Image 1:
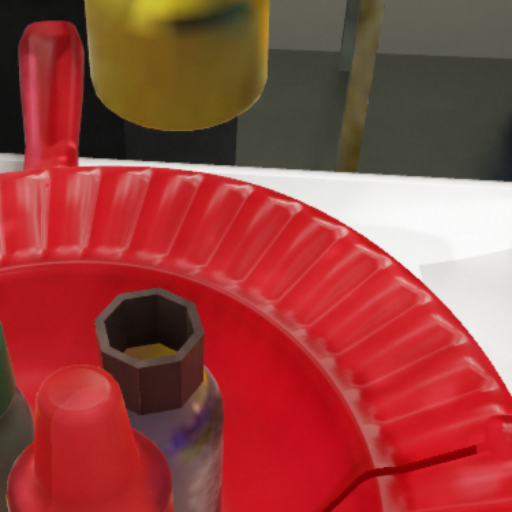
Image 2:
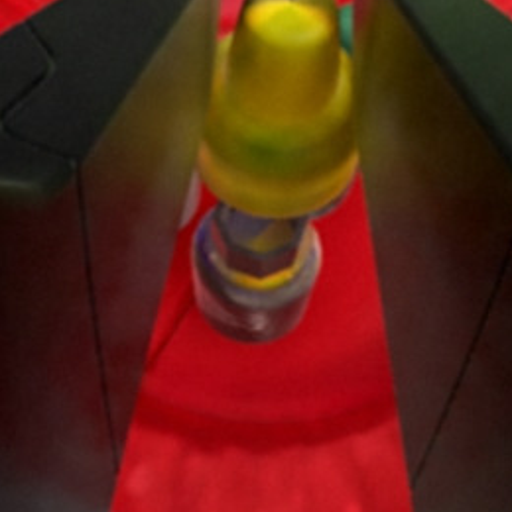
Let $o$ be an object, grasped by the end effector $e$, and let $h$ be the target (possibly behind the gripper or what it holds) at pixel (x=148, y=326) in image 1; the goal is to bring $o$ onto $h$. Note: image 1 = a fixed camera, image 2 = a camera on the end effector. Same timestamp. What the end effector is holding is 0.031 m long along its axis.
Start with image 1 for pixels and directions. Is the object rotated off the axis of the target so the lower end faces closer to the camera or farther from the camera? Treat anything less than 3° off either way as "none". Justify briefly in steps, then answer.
If it were straight, the object would be seen about 57° from end-on
It's seen about 57° from end-on
Its top leans 57 - 57 = 0°
Answer: none

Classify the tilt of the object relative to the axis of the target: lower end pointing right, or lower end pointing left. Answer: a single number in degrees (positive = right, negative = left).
0

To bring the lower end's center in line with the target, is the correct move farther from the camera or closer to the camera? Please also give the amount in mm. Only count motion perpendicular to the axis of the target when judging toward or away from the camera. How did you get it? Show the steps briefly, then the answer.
Image 1: lower end at [178, 81], target at [148, 326]
Image 2: lower end at [273, 146], target at [261, 215]
Let g be the gap along the axis, d the offset away from image 1's camera, and s the offset to the right in image 1
s ≈ 4.8 mm
In image 1 it looks 28.7 mm out along the axis: 0.69 g + 0.72 d - 0.02 s = 28.7
In image 2 it looks 0.4 mm across the axis (right is positive): 0.92 d - 0.4 s = 0.4
Solving: g = 39.1 mm, d = 2.5 mm
Answer: Closer, 2.5 mm
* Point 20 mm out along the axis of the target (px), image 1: [143, 222]
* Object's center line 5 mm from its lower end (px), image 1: [178, 42]
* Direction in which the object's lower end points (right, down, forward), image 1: [0.05, 0.60, 0.80]
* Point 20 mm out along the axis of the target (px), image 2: [267, 168]
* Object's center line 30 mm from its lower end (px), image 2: [291, 10]
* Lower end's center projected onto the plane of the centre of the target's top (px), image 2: [259, 244]
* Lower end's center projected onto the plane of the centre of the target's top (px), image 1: [180, 313]
